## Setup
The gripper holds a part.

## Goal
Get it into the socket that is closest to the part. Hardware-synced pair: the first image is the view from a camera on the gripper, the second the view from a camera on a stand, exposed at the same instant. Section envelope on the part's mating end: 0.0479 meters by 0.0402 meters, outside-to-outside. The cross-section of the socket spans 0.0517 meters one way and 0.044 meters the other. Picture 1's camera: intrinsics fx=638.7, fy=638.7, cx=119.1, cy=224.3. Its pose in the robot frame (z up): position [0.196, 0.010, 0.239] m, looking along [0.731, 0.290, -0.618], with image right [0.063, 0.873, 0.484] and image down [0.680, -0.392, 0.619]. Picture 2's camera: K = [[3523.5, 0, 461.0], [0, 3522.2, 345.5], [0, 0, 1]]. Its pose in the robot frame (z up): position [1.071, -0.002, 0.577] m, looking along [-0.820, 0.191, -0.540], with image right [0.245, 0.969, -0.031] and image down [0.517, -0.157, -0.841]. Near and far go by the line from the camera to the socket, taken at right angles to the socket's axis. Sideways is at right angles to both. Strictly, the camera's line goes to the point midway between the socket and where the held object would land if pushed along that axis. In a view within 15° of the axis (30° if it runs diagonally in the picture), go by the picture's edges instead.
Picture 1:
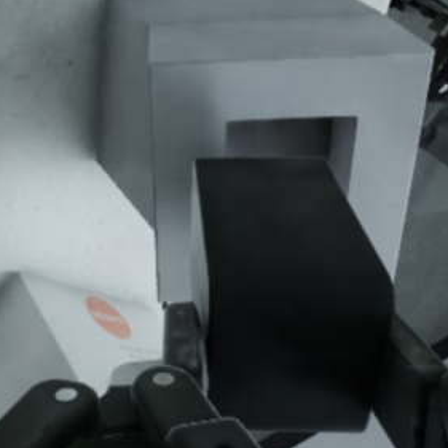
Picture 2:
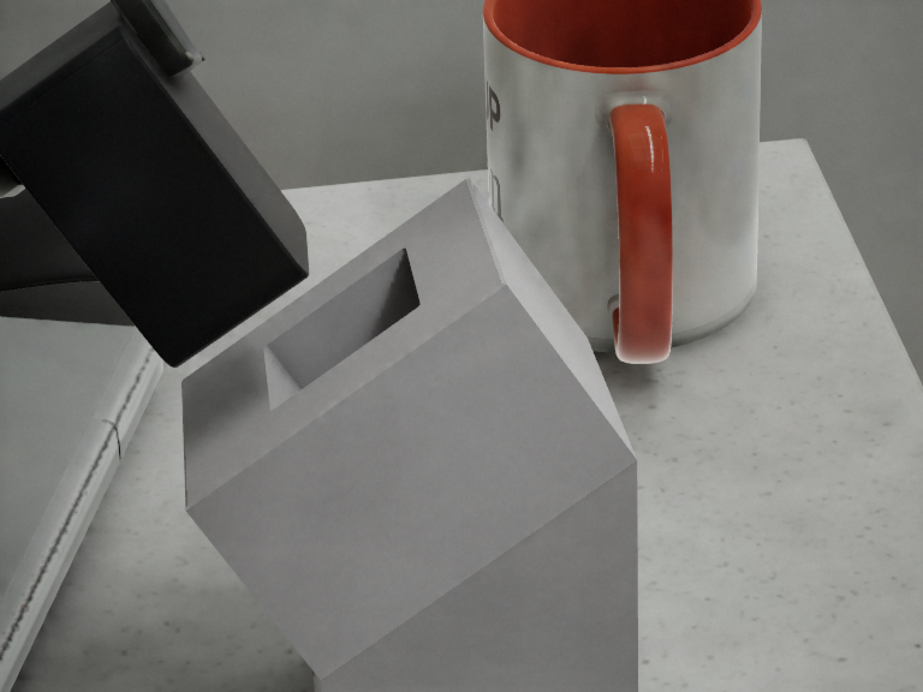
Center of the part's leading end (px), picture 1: (251, 215)
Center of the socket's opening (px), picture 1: (286, 186)
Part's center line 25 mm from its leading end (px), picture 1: (261, 255)
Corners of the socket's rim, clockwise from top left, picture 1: (226, 120), (358, 115), (341, 246), (223, 249)
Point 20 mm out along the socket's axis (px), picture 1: (297, 213)
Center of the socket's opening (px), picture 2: (339, 326)
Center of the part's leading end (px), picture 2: (242, 300)
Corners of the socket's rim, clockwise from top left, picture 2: (263, 347), (405, 246), (420, 305), (270, 411)
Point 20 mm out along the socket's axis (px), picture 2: (291, 263)
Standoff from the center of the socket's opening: 20 mm
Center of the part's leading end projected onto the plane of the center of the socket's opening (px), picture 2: (290, 362)
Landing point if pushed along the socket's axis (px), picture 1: (244, 188)
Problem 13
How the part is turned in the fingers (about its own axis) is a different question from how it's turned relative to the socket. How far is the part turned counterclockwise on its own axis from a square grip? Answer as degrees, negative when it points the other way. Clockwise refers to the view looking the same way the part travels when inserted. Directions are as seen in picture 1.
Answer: 0
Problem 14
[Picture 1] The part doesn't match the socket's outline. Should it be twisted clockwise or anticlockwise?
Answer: anticlockwise
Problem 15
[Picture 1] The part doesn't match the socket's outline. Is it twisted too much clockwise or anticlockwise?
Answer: clockwise
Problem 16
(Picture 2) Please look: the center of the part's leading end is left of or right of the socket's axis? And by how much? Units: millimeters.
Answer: Left, 15 mm
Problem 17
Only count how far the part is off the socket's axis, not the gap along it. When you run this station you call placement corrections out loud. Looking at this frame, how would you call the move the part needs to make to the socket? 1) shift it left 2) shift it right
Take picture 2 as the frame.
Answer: 2
